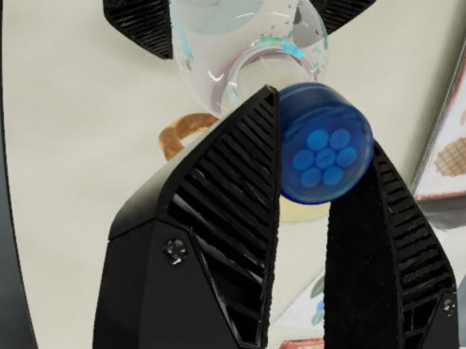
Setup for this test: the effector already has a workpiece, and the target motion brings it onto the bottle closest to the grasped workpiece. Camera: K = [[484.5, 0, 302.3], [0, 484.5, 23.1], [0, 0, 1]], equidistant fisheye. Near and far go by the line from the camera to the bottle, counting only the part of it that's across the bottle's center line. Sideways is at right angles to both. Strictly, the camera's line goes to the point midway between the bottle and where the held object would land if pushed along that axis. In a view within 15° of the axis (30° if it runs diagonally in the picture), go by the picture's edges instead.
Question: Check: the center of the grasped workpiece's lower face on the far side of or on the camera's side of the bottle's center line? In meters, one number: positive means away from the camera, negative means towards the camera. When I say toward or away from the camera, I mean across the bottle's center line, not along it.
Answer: -0.0054
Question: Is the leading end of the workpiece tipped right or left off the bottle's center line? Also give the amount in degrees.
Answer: 6° left
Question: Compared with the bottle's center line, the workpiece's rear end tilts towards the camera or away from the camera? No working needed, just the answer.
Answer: towards
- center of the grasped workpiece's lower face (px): (301, 132)
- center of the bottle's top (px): (283, 103)
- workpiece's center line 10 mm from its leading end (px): (315, 147)
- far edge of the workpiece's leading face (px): (323, 168)
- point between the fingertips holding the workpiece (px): (311, 112)
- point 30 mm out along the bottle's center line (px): (314, 153)
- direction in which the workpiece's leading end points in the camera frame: [-0.38, -0.22, 0.90]
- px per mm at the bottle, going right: 3.0
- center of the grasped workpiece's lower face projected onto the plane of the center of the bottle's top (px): (276, 91)
